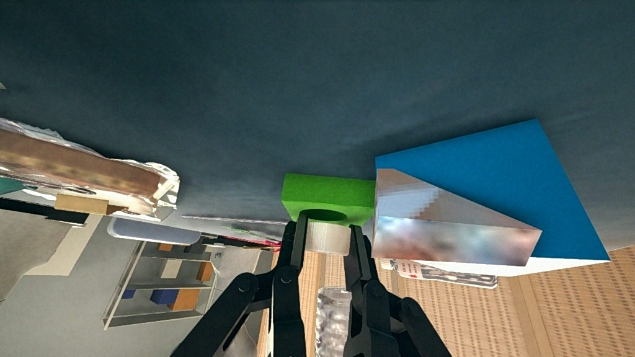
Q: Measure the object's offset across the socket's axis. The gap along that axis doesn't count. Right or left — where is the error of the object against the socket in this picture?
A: Right
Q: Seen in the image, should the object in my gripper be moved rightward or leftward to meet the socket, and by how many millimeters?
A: Leftward, 3.6 mm
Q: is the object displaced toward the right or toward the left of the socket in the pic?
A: toward the right
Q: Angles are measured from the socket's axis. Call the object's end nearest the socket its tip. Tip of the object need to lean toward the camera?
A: No
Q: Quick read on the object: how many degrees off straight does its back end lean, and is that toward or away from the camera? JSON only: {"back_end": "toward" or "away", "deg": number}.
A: {"back_end": "away", "deg": 4}
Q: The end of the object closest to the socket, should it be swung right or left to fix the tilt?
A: It should be swung left.
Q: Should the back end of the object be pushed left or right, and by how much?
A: Right, 2°
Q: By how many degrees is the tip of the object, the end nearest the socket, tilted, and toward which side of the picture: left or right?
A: 2° to the right
